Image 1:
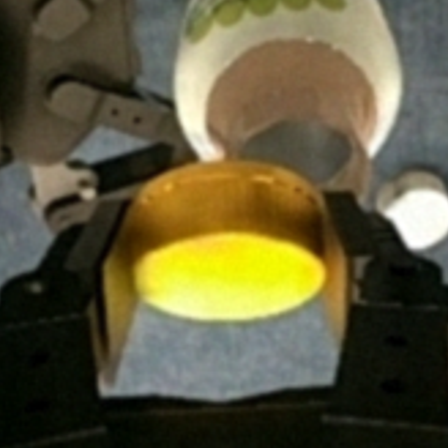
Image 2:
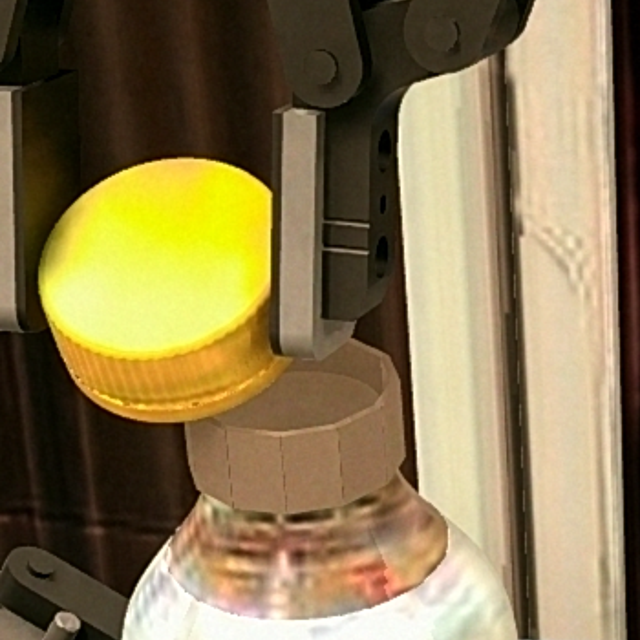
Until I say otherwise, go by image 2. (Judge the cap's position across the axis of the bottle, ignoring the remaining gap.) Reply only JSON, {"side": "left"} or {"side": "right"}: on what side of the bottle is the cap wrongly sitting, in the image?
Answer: {"side": "left"}
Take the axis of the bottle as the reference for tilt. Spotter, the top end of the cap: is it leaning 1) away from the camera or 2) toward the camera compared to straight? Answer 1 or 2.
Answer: 2
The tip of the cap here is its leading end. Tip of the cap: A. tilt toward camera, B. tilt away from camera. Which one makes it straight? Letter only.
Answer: A
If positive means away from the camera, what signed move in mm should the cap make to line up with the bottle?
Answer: -4.9 mm
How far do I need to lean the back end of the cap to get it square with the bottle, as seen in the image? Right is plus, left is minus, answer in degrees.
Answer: 9°
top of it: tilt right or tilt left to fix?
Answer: right
